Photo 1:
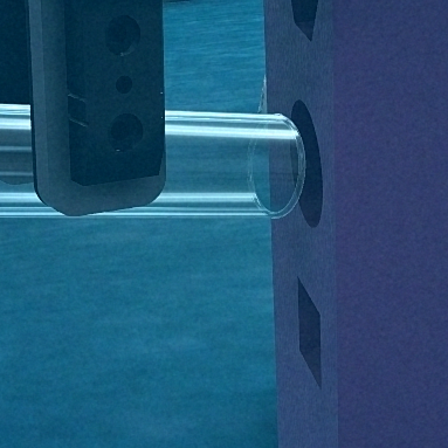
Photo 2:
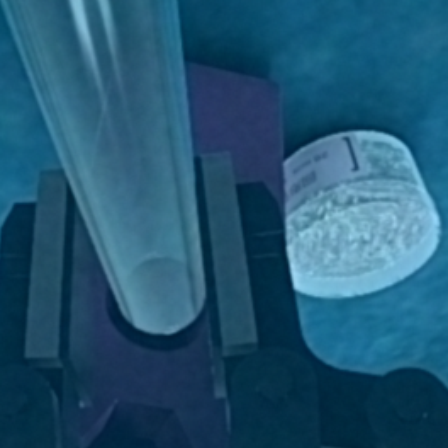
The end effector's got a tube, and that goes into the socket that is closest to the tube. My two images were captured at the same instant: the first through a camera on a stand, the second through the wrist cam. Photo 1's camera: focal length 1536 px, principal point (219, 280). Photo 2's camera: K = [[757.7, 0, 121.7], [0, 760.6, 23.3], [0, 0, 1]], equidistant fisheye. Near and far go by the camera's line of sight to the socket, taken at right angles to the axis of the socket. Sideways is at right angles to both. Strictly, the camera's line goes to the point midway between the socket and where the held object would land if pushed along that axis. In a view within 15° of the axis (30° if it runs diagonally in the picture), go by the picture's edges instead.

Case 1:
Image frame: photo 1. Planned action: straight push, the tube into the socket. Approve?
Not yet. Tilt the tube's rear end 7° toward the bottom of the picture and 21° away from the viewer, pivoting on its leading end. Then guide it straight in.
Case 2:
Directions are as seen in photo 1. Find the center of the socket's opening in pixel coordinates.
(305, 164)
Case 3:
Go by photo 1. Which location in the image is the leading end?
(277, 166)
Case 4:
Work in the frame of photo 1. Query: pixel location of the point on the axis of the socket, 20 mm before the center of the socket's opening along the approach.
(204, 176)
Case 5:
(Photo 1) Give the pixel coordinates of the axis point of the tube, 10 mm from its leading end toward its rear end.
(233, 165)
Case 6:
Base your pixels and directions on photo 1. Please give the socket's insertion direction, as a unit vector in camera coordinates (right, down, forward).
[0.98, -0.13, 0.16]
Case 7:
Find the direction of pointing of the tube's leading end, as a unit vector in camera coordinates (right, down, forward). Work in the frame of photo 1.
[0.86, -0.02, 0.51]
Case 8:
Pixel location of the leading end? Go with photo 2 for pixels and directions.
(161, 293)
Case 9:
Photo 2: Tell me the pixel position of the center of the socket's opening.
(157, 304)
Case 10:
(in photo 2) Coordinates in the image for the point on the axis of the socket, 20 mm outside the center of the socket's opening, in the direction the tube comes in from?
(178, 257)
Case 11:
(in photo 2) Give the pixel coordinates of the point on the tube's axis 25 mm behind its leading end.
(151, 252)
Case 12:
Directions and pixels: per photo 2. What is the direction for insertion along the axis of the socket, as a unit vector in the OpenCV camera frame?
[-0.19, 0.77, 0.60]
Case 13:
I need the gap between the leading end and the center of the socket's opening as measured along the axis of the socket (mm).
5.6
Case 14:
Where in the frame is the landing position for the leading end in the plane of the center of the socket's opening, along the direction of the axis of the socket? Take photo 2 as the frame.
(155, 305)
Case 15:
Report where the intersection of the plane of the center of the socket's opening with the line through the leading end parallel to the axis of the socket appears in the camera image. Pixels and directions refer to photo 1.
(306, 162)
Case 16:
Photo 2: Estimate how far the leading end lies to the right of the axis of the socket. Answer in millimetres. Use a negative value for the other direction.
-0.2
